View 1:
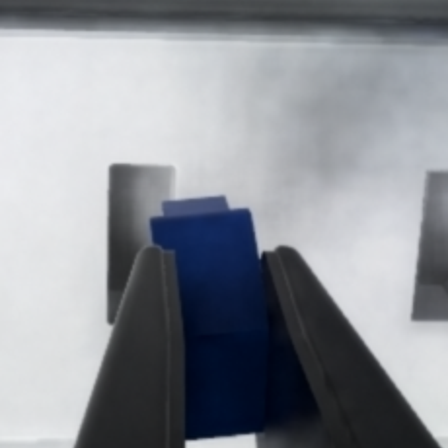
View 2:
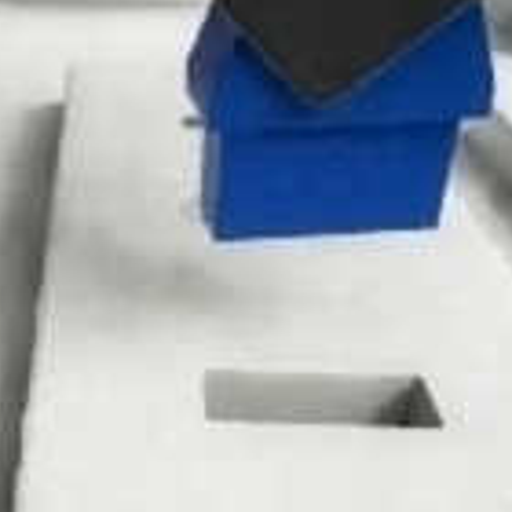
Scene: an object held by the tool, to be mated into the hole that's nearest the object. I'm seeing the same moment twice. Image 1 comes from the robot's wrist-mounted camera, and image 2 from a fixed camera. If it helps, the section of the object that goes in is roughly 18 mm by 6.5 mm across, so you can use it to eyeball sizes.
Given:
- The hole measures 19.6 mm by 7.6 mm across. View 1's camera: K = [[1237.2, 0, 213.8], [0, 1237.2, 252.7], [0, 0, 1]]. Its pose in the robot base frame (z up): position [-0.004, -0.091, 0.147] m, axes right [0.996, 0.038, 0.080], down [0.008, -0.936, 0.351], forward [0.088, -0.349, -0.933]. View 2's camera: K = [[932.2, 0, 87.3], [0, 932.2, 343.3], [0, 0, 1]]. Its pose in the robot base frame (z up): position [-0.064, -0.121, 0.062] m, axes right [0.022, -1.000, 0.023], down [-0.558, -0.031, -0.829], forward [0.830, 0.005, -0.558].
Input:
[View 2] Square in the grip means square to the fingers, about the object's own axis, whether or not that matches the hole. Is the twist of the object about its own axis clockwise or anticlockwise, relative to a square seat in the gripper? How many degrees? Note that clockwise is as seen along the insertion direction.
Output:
anticlockwise, 7°
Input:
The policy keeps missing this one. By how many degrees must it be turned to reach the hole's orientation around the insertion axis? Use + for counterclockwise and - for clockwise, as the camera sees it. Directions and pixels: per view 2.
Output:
-7°
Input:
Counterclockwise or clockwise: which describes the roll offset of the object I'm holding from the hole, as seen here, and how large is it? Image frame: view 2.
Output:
Counterclockwise, 7°.
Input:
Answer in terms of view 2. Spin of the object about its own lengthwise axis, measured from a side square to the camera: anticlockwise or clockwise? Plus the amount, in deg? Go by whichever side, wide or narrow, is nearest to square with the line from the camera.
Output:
anticlockwise, 20°
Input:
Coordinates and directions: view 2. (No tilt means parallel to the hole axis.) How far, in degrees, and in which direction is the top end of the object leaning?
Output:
2° to the left
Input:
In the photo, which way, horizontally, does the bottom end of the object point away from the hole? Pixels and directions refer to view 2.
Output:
Right
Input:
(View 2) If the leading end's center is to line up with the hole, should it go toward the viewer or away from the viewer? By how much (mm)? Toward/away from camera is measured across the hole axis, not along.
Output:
toward, 5.2 mm
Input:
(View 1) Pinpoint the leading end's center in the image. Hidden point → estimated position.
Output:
[200, 281]
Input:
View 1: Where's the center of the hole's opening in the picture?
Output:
[141, 246]
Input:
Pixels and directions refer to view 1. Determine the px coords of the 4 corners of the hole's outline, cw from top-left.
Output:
[108, 163], [176, 164], [172, 325], [107, 325]
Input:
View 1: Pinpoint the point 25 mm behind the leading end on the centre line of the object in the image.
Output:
[222, 380]
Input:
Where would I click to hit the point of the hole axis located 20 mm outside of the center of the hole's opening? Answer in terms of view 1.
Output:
[146, 316]
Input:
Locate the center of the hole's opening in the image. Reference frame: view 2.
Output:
[317, 395]
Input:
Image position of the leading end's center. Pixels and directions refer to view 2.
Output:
[315, 217]
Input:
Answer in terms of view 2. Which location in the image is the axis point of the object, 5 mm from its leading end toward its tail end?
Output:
[322, 159]
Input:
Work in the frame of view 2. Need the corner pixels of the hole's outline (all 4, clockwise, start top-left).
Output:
[198, 366], [420, 373], [445, 427], [205, 420]
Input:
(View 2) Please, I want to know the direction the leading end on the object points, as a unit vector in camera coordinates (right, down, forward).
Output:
[0.02, 0.83, 0.56]
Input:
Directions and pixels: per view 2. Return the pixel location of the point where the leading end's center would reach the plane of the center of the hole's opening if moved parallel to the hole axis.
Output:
[290, 356]
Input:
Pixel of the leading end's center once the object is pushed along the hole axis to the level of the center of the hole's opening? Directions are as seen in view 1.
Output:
[192, 236]
